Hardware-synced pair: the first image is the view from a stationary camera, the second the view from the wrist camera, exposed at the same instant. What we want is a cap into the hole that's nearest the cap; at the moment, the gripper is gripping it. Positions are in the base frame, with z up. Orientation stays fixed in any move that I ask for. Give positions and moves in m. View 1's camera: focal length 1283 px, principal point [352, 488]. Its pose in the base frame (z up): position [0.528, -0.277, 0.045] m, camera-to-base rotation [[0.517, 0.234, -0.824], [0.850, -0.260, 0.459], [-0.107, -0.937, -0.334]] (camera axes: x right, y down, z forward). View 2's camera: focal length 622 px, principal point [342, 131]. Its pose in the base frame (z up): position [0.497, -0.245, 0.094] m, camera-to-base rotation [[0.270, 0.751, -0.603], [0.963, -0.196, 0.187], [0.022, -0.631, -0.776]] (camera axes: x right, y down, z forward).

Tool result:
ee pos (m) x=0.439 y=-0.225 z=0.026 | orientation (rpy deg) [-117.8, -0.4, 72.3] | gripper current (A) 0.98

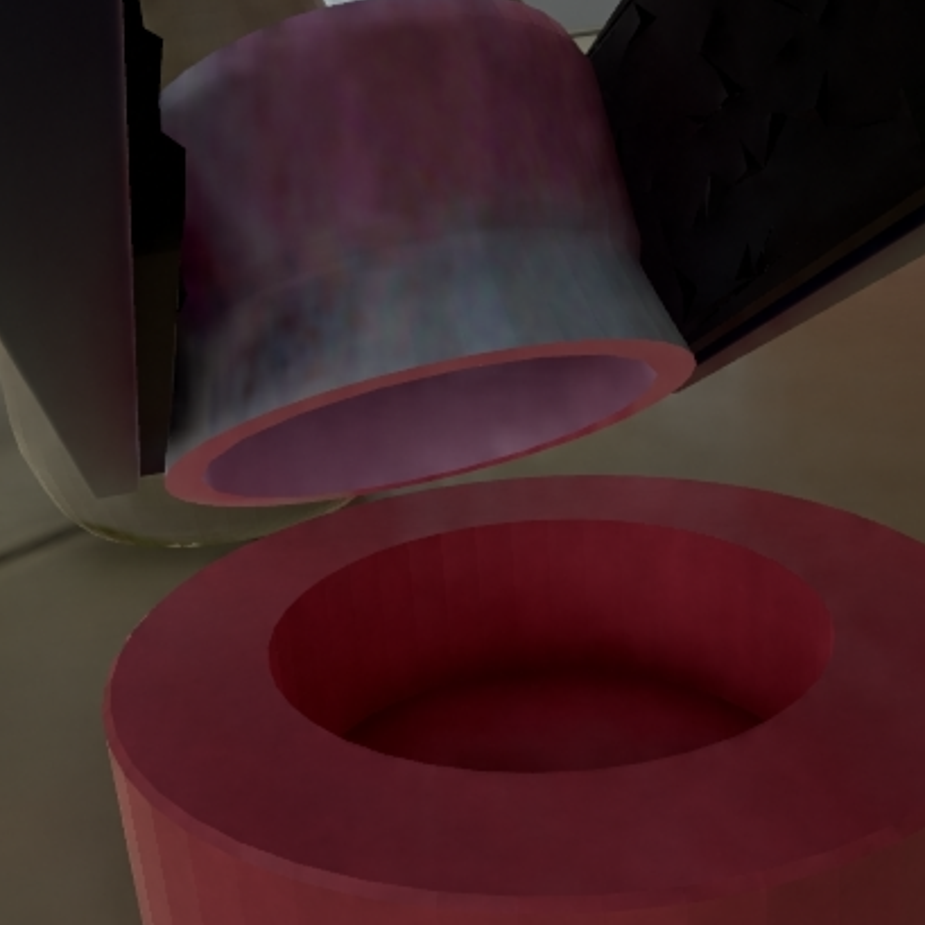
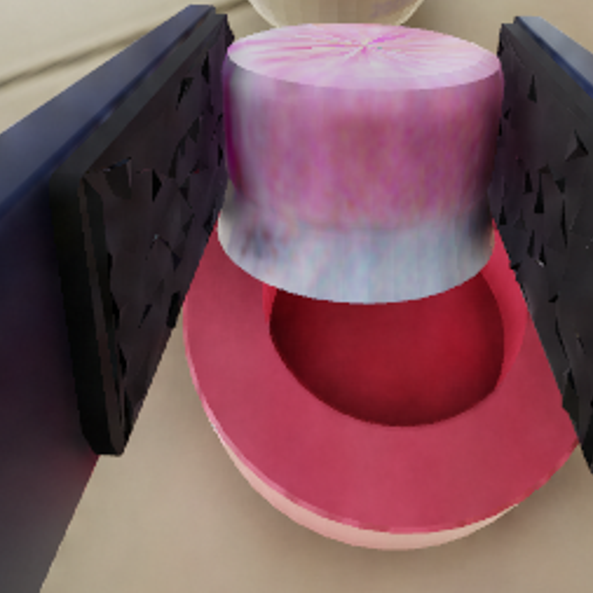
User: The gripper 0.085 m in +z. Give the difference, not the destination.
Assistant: x=0.000 y=0.000 z=0.085
